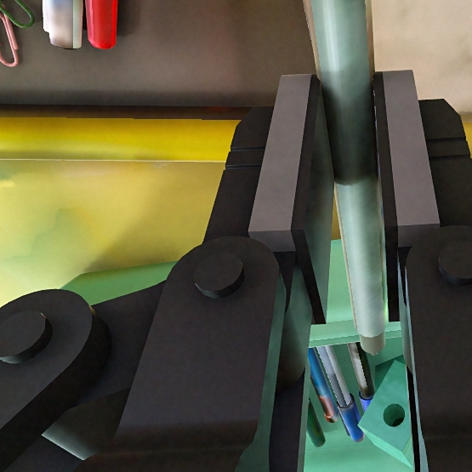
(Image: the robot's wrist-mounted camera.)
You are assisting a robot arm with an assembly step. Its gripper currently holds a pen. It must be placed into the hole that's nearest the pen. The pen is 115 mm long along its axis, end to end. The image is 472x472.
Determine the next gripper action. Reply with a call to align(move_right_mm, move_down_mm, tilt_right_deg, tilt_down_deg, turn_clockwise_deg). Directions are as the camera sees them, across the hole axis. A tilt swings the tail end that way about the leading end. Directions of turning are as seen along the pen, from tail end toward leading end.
align(-5.7, -2.3, -7, 7, 0)
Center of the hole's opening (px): (394, 415)
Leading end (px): (374, 353)
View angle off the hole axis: 15°
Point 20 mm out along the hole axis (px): (387, 403)
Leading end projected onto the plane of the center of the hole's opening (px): (406, 419)
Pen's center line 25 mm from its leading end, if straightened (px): (358, 321)
